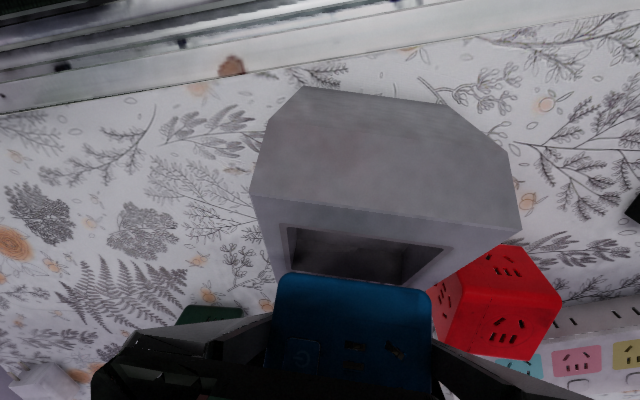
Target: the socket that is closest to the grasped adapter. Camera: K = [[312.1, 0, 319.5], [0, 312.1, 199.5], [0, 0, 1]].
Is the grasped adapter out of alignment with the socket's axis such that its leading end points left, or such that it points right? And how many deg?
1 deg right

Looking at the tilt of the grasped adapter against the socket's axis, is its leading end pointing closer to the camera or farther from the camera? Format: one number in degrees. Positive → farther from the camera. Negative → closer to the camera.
-8

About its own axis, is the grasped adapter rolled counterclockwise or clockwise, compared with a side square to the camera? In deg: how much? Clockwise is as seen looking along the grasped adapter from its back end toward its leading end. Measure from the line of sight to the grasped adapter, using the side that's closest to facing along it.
3 deg clockwise

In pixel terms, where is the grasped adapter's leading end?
[350, 287]

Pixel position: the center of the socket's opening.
[354, 261]

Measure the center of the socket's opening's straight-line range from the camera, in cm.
15.7 cm

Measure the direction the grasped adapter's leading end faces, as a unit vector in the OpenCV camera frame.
[0.14, -0.93, 0.35]

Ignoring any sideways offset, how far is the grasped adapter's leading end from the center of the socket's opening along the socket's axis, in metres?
0.0125 m

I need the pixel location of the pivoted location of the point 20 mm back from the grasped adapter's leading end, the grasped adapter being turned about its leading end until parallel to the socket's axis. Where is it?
[346, 332]

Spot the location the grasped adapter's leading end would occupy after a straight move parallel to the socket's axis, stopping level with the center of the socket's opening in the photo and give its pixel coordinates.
[352, 261]
